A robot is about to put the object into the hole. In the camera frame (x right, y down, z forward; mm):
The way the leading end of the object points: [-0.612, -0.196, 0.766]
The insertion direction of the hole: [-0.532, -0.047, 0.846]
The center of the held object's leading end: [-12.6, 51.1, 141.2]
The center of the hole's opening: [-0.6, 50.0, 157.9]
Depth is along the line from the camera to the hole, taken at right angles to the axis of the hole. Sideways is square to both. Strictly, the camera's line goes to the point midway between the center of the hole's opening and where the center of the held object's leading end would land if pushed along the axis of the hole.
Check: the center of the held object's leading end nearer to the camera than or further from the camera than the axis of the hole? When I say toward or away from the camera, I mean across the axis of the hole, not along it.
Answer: nearer
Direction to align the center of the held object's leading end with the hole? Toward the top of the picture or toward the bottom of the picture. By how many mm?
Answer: 12.0 mm up
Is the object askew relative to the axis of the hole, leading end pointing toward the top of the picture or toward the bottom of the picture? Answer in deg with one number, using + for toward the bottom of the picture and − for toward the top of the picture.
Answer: -3
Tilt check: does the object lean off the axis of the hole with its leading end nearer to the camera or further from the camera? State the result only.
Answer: nearer
